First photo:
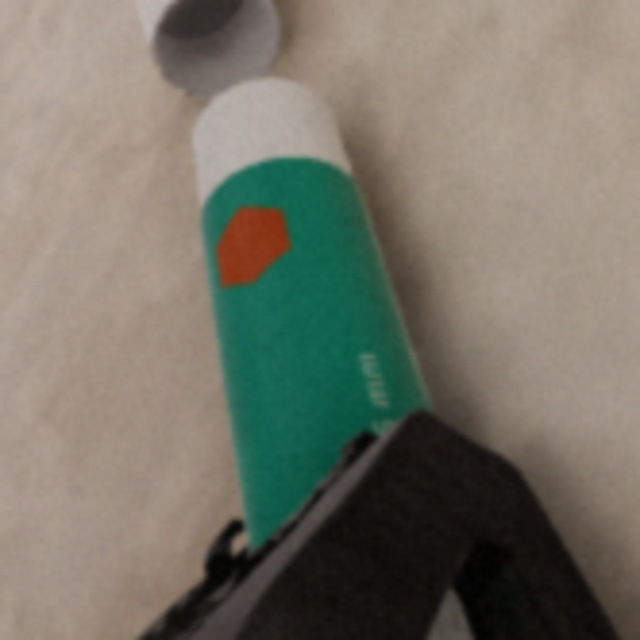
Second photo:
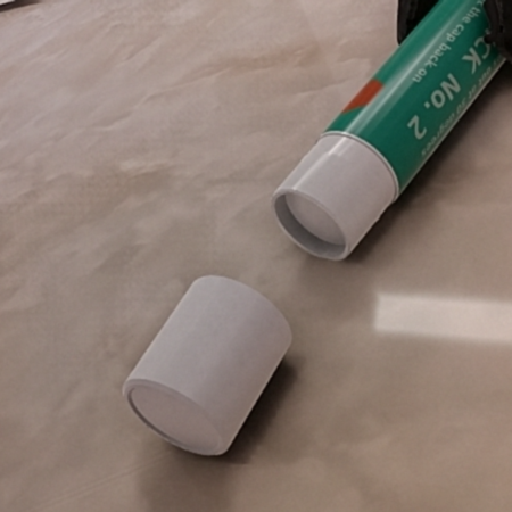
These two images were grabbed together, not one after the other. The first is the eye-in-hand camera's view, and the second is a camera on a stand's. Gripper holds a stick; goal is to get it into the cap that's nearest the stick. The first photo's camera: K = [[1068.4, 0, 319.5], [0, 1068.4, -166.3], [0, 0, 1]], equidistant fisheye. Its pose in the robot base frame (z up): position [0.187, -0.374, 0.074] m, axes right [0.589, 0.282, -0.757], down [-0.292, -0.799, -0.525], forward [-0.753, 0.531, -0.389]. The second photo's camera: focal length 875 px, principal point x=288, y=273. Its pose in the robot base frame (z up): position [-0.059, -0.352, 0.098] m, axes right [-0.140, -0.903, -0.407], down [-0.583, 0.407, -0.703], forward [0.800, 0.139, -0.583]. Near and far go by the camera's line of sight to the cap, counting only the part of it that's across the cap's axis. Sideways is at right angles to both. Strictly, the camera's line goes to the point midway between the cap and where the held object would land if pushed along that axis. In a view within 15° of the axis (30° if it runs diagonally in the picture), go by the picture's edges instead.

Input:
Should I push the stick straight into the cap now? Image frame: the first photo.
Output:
No. Swing the stick's back end 9 degrees right and 5 degrees towards the camera, pivoting on its leading end. Shift the stick 1.8 mm towards the camera. Then push it straight in.
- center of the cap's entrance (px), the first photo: x=217, y=41
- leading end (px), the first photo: x=263, y=133
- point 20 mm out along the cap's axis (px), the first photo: x=250, y=108
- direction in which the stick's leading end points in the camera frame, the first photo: [-0.18, -0.39, 0.90]
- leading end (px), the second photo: x=308, y=226
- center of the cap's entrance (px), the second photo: x=240, y=316
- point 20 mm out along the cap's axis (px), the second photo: x=292, y=234
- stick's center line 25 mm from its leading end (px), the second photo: x=380, y=140
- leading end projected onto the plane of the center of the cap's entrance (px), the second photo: x=248, y=322
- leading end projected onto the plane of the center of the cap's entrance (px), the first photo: x=222, y=50

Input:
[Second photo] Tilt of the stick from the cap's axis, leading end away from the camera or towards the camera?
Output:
away

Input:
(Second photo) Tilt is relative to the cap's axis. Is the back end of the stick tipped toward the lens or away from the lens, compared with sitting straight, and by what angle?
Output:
Toward the lens, 8°

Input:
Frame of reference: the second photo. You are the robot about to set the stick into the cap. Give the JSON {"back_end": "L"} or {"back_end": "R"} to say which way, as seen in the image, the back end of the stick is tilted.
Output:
{"back_end": "R"}
